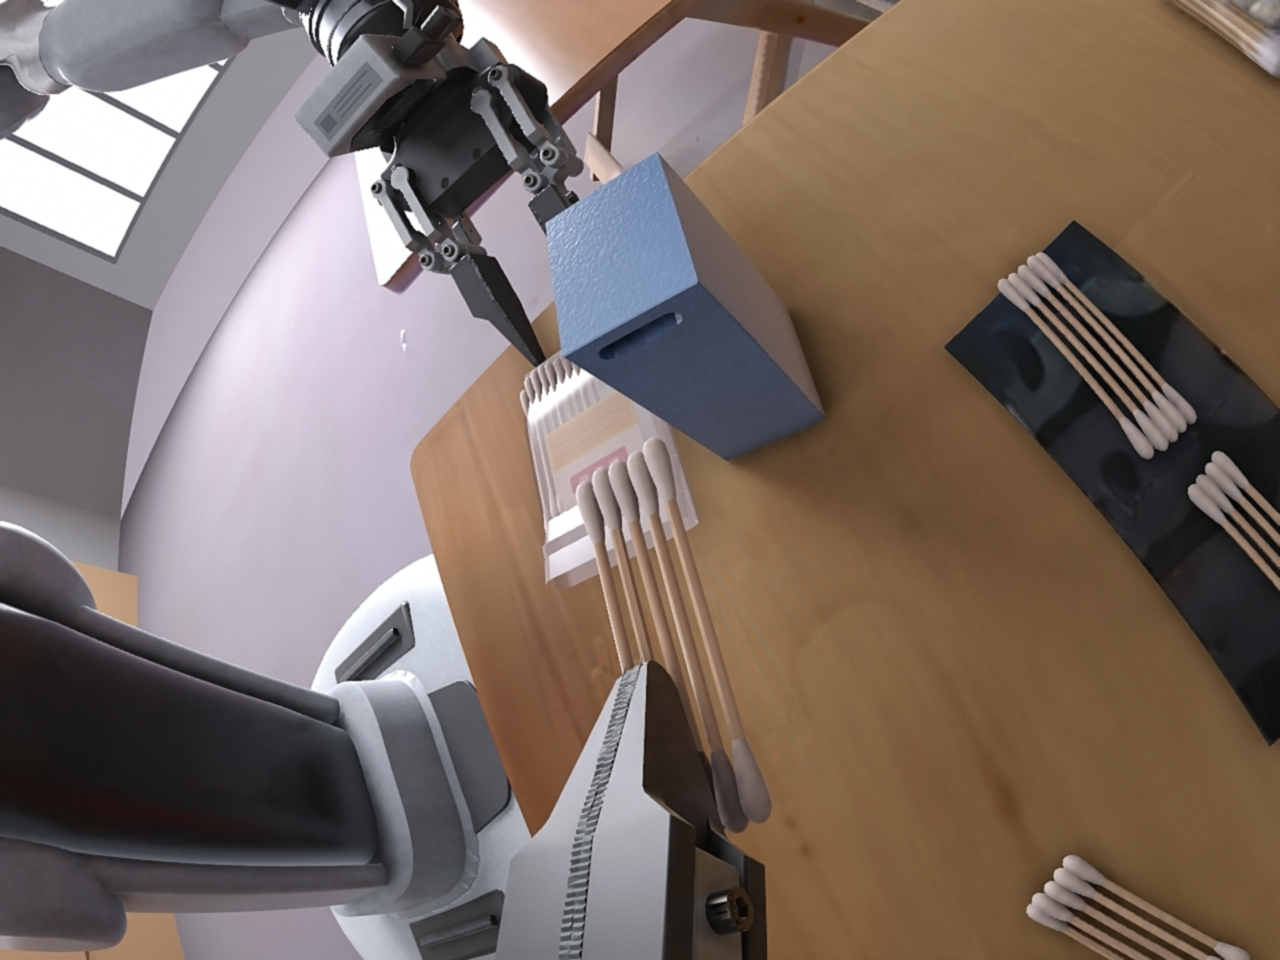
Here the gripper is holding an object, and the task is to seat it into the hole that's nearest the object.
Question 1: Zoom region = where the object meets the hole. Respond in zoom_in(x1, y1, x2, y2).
zoom_in(130, 60, 880, 810)
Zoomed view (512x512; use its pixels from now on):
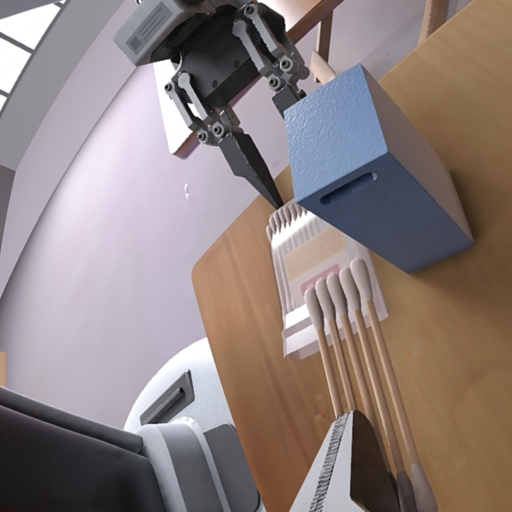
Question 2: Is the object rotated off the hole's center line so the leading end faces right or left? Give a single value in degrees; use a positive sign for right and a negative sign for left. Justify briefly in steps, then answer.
Leading end at (333, 272)
30 mm back along its center line: (359, 372)
If it were straight, that would be at (352, 377)
The difference has a component of 8.5 px right
At about 3.98 px/mm, that's 8.5 / 3.98 = 2.1 mm
Its rear end leans asin(2.1 / 30) = 4° that way, so its leading end points left
Answer: -4
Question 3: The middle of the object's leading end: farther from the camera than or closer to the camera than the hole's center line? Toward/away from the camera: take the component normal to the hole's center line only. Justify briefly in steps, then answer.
Leading end at (333, 272), hole at (348, 189)
Gap along the axis ≈ 32.0 mm
Pushed straight in, it lands at (318, 182)
Its miss has a component of 12.8 px closer to the camera
Scale that way ≈ 1.87 px/mm
Offset = 12.8 / 1.87 = 6.8 mm
Answer: closer
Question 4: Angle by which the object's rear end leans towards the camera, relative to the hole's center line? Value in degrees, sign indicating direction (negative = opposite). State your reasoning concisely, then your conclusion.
Leading end at (333, 272)
30 mm back along its center line: (359, 372)
If it were straight, that would be at (352, 377)
The difference has a component of 2.3 px closer to the camera
At about 0.86 px/mm, that's 2.3 / 0.86 = 2.7 mm
Its rear end leans asin(2.7 / 30) = 5° that way, so its leading end points farther from the camera
Answer: 5
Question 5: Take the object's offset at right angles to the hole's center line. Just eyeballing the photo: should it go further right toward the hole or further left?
It should go further right.
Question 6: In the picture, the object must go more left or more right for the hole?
More right
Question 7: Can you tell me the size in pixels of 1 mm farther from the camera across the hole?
1.8
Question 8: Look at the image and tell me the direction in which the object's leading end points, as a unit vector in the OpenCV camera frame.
[-0.23, -0.84, 0.48]
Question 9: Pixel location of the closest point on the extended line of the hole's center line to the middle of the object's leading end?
(366, 276)
